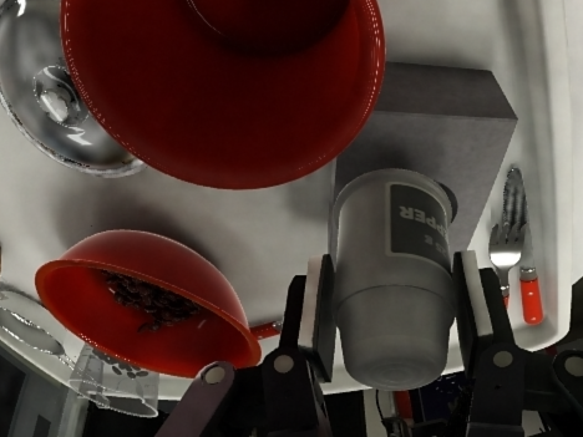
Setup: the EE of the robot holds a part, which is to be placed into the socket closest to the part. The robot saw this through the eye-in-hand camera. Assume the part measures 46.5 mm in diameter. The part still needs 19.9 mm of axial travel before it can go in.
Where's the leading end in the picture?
(392, 214)
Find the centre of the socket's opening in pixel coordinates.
(407, 214)
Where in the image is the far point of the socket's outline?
(411, 244)
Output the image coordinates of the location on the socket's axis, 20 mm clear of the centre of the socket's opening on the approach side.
(412, 247)
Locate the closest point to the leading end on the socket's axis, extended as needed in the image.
(412, 247)
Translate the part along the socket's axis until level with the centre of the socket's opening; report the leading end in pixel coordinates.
(388, 179)
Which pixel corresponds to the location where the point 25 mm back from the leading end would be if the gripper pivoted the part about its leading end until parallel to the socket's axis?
(399, 265)
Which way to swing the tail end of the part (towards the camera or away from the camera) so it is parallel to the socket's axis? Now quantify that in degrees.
7 degrees away
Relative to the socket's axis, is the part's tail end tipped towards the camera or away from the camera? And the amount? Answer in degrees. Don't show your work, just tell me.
7 degrees towards
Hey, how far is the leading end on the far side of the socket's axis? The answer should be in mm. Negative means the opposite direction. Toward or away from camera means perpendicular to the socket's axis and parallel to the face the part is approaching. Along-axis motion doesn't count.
-24.3
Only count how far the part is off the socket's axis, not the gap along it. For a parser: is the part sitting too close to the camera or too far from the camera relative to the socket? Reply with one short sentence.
It is too close to the camera.
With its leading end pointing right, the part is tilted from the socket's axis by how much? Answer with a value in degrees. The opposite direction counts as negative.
4
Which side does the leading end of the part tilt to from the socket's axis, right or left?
Right
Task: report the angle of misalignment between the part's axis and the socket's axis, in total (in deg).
9
